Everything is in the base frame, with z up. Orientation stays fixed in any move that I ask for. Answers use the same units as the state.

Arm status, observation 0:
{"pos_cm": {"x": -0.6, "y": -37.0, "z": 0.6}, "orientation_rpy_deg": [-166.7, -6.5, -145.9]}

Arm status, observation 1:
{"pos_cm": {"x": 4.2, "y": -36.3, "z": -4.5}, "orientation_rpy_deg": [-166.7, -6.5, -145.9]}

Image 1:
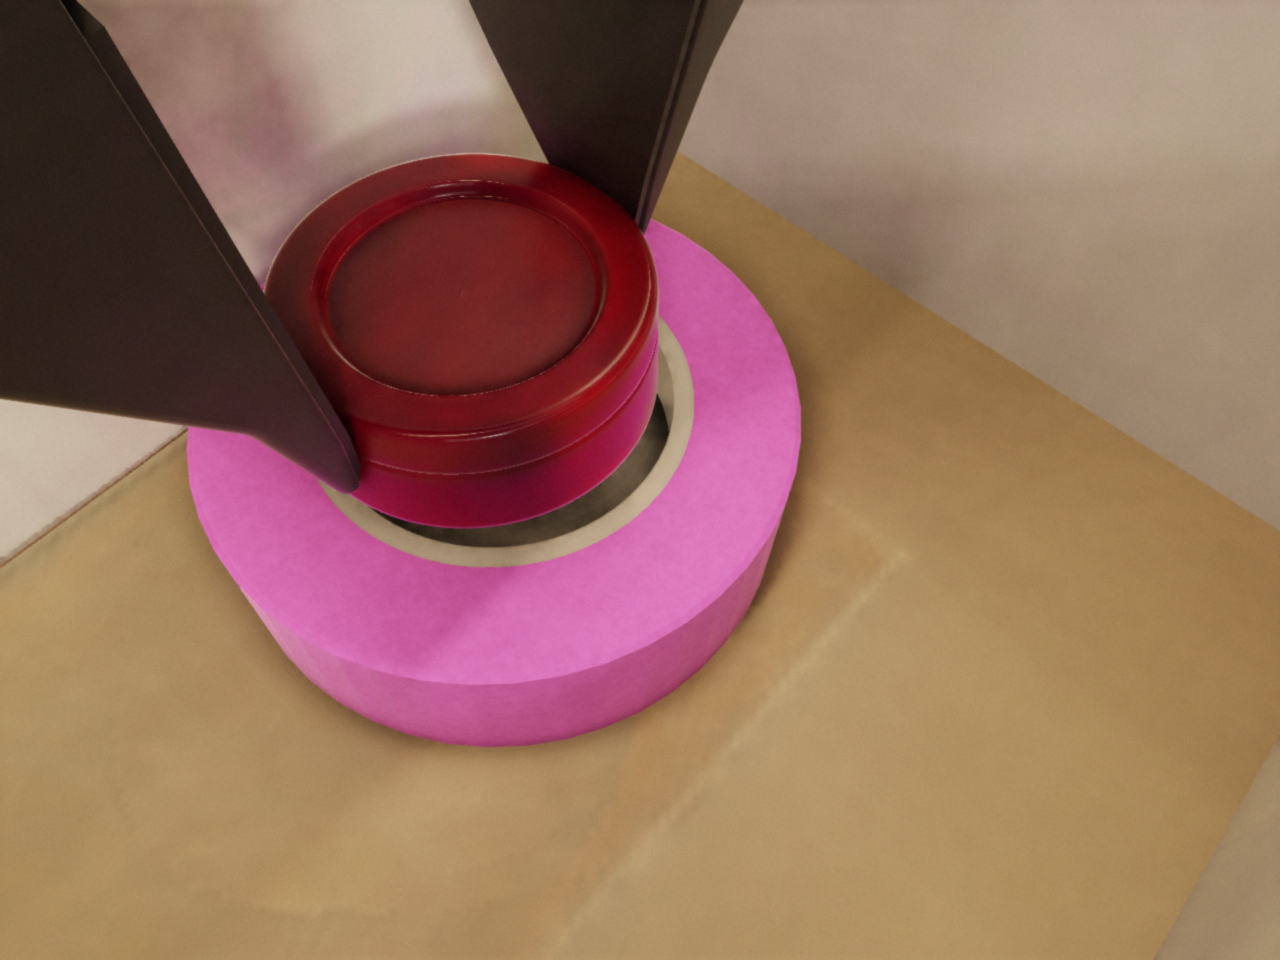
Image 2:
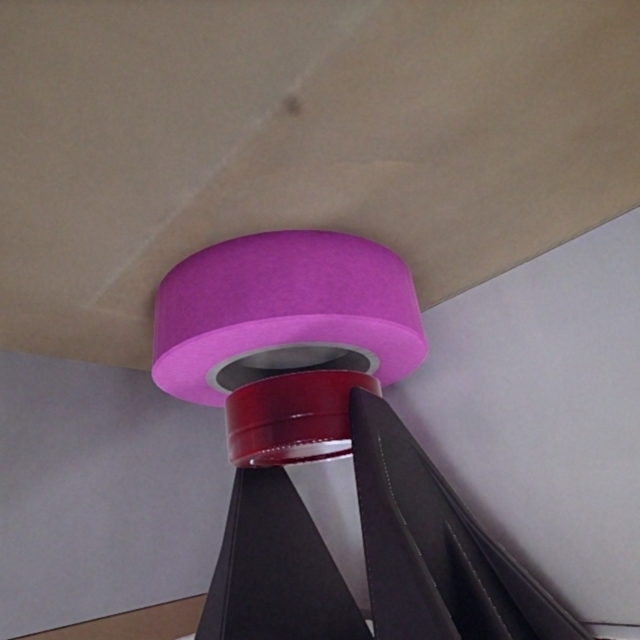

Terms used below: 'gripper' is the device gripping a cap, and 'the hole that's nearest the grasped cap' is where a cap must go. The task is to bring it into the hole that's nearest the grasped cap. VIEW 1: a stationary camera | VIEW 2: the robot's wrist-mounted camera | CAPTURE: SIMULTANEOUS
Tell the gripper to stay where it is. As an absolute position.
{"x": 4.2, "y": -36.3, "z": -4.5}

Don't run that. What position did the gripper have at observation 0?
{"x": -0.6, "y": -37.0, "z": 0.6}

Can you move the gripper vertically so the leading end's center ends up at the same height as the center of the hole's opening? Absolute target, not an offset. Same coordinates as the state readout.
{"x": 4.2, "y": -36.3, "z": -5.2}
